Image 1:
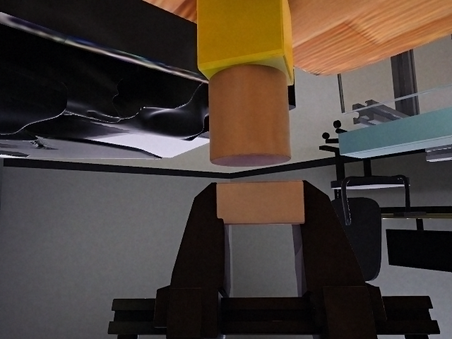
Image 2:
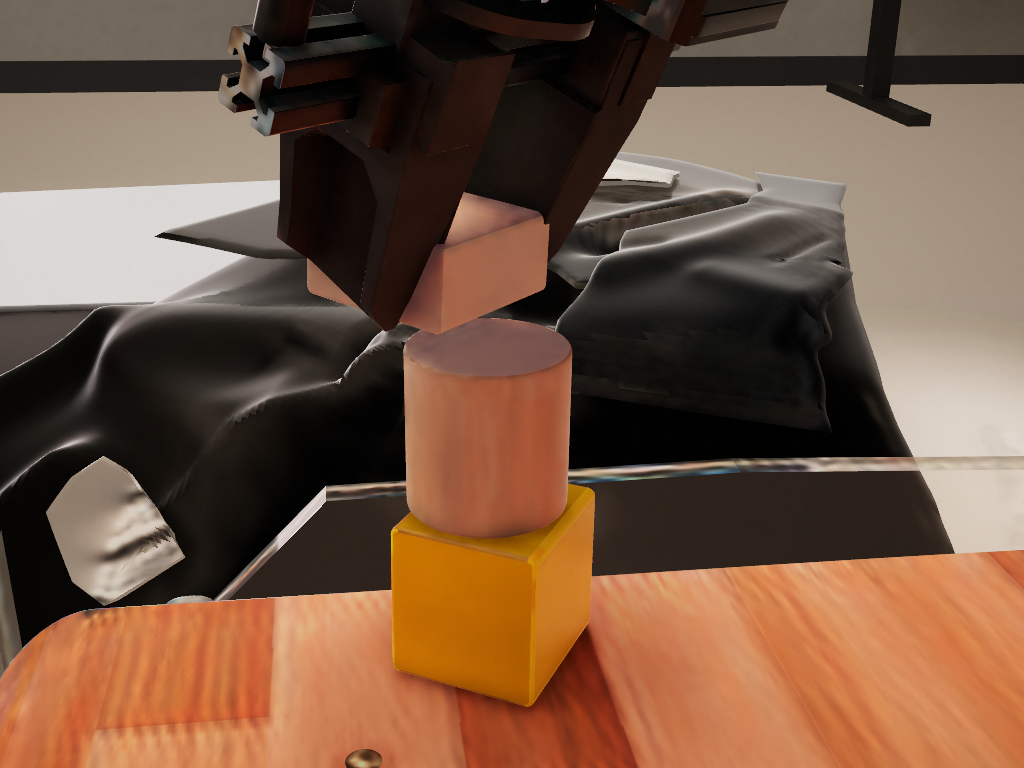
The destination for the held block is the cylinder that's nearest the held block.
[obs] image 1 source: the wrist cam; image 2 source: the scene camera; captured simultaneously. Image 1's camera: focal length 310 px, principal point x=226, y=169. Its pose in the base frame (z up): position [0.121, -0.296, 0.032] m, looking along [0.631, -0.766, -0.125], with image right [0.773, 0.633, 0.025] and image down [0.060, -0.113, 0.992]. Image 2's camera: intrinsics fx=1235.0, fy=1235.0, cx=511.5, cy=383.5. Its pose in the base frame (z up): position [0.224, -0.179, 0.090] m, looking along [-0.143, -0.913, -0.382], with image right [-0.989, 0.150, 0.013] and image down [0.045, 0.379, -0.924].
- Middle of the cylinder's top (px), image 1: x=250, y=161
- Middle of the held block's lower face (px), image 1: x=259, y=185
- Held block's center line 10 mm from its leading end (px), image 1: x=260, y=211
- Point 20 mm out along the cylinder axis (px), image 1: x=252, y=218
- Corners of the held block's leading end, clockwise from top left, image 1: x=215, y=182, x=303, y=179, x=294, y=189, x=225, y=190
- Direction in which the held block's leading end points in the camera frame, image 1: [-0.01, -0.99, 0.17]
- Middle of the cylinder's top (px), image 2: x=487, y=344
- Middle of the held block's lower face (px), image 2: x=427, y=292
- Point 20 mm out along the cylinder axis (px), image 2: x=488, y=231
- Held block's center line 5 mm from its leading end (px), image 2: x=428, y=264
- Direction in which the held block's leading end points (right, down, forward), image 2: [-0.05, 0.91, 0.40]
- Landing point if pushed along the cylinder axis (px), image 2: x=428, y=336
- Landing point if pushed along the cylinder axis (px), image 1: x=258, y=165
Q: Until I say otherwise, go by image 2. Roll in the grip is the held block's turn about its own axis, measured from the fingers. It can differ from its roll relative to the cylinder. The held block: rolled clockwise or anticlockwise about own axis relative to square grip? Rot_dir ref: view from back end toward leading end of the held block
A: Anticlockwise
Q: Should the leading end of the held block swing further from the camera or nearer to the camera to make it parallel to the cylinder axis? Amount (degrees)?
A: Nearer, 1°
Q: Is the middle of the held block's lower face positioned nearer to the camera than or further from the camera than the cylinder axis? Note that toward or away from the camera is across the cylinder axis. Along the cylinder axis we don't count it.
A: Further
